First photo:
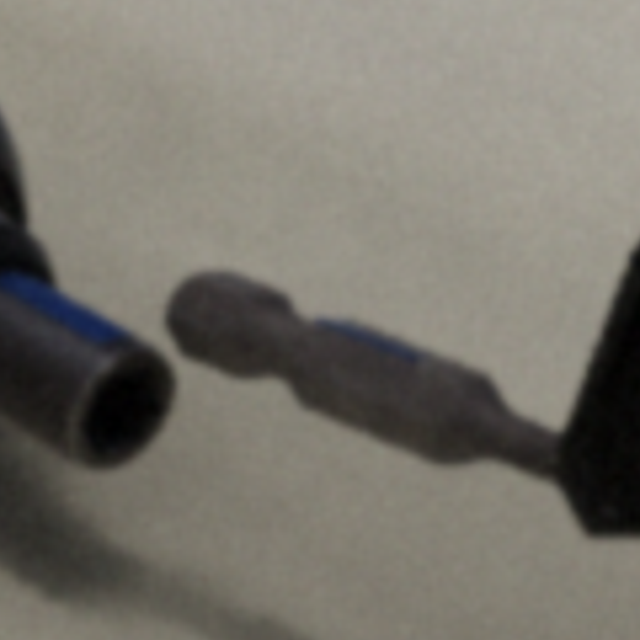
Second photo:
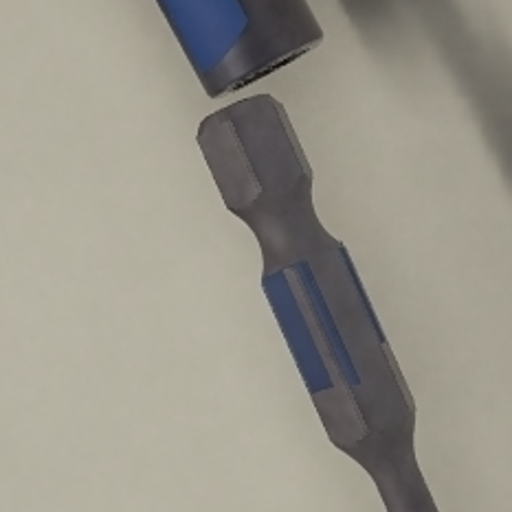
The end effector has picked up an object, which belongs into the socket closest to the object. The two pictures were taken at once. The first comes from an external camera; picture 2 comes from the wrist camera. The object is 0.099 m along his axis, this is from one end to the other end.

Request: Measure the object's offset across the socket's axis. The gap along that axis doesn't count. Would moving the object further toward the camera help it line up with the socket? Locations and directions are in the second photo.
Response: No
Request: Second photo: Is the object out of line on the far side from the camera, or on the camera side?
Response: On the camera side, 8.5 mm.
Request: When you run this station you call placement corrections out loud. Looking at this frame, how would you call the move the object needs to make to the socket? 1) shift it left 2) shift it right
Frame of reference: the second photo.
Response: 2
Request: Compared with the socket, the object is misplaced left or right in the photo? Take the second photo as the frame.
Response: Left
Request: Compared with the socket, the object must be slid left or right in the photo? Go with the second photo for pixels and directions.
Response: Right
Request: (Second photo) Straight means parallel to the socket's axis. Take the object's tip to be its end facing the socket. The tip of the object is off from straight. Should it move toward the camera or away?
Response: toward
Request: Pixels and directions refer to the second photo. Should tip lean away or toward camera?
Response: toward
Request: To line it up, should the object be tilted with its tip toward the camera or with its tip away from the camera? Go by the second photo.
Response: Tilt it 4° with its tip toward the camera.
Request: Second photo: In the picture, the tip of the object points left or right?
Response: right
